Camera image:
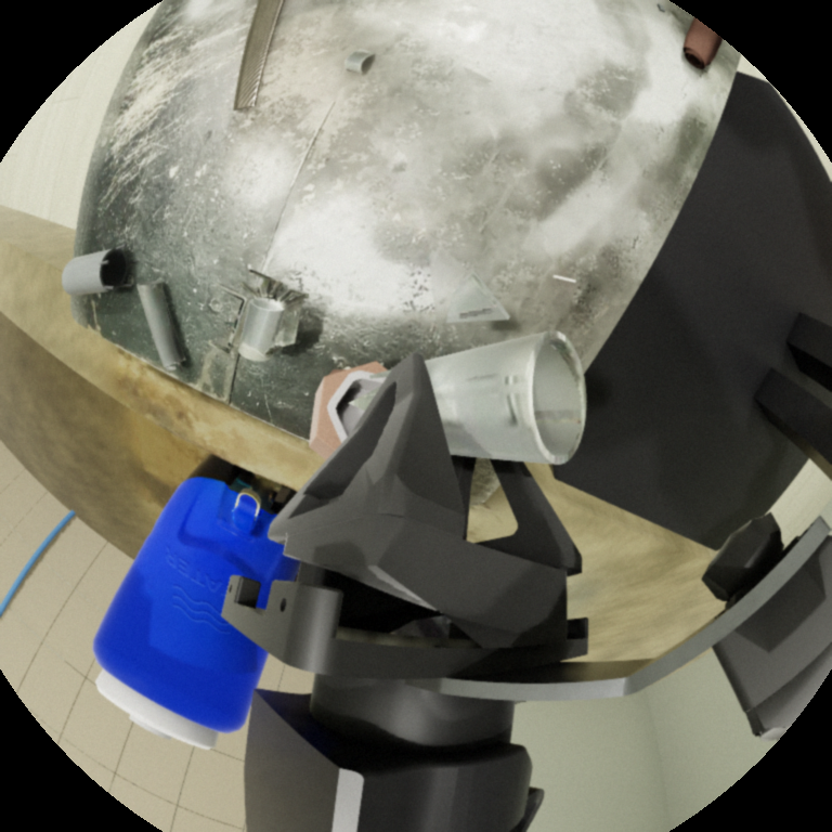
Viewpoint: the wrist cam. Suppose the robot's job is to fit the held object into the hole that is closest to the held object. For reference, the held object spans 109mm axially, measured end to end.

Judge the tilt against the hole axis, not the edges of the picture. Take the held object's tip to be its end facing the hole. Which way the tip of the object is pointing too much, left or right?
It points too much to the left.
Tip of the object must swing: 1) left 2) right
2
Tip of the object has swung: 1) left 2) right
1
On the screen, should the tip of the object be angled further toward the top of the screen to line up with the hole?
No
